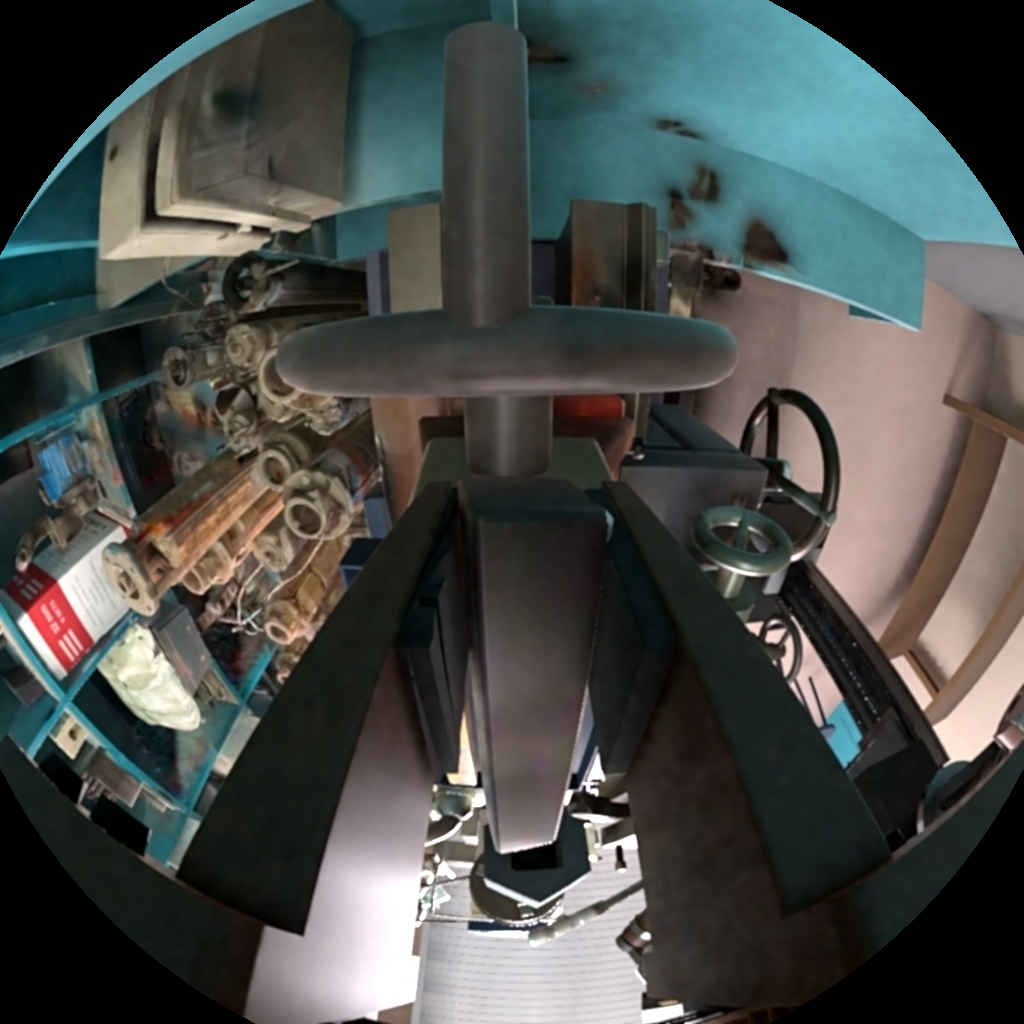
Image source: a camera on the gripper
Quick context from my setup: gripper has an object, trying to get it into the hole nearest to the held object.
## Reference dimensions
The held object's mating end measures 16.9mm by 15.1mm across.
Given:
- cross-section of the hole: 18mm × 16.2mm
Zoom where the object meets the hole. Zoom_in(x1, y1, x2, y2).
zoom_in(410, 720, 650, 960)
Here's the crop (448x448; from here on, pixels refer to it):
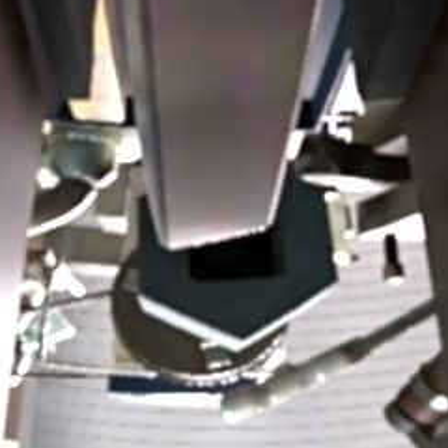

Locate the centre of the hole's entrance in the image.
x=235, y=242

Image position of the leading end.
x=206, y=200

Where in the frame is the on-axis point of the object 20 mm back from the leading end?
x=209, y=146

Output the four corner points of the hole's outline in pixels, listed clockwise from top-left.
x=186, y=207, x=279, y=201, x=287, y=275, x=189, y=282

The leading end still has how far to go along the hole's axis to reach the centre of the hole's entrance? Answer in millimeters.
Hard to tell from nearly end-on: roughly 20 to 36 mm. A side view would help.

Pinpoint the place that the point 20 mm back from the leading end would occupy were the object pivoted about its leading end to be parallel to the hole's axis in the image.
x=209, y=162

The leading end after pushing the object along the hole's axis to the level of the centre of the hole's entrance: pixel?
x=202, y=242

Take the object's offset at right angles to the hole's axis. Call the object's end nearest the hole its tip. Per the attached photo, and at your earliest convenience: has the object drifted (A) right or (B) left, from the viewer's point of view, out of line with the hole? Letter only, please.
B

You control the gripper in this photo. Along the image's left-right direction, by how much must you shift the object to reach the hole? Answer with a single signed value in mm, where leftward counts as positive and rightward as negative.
-6.3 mm

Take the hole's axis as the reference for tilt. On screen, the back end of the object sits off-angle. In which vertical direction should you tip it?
Down

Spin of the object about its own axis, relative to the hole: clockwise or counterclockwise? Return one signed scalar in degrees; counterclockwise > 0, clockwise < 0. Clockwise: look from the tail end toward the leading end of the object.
11

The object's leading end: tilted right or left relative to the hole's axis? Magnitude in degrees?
0°
